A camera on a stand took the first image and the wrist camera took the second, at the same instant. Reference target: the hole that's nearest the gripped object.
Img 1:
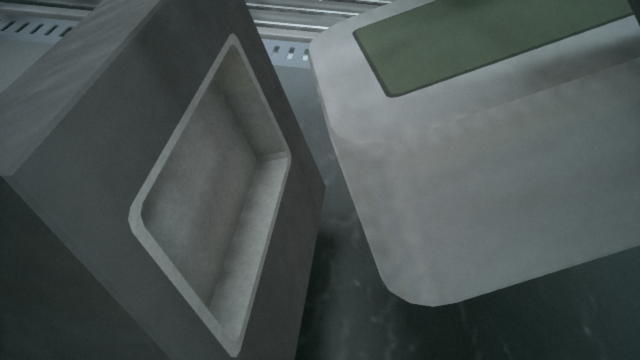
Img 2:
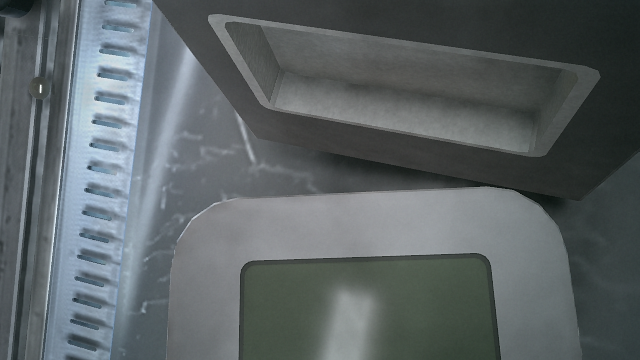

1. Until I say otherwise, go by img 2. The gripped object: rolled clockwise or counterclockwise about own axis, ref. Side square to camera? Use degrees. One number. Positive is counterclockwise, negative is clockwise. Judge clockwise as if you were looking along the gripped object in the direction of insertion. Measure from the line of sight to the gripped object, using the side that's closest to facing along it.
1
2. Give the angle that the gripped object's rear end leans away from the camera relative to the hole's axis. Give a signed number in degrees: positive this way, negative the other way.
-1
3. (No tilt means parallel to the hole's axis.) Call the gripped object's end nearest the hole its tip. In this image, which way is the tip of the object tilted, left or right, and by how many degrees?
Left, 16 degrees
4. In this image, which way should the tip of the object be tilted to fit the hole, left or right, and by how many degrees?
Right, 16 degrees
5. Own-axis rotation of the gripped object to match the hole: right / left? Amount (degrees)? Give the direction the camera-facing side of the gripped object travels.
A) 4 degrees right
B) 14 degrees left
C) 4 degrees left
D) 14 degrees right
C
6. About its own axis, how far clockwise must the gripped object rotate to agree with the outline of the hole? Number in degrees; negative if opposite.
-4
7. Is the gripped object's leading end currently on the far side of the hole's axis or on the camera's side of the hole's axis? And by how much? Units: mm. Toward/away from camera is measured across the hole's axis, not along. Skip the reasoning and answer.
far side, 0.2 mm
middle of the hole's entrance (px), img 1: (234, 178)
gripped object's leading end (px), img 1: (341, 158)
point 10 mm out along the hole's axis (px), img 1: (267, 171)
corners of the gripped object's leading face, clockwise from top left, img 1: (303, 41), (347, 167), (388, 301), (330, 142)
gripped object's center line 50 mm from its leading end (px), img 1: (532, 93)
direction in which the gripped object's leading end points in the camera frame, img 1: [-0.94, 0.32, 0.08]
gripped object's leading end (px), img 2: (361, 213)
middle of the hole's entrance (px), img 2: (391, 93)
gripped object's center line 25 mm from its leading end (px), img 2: (366, 325)
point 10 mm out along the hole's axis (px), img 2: (382, 131)
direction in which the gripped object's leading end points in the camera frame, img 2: [-0.02, -0.96, 0.27]
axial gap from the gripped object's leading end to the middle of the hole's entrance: 30.7 mm
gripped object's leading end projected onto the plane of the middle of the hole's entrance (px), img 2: (391, 93)
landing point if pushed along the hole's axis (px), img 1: (235, 178)
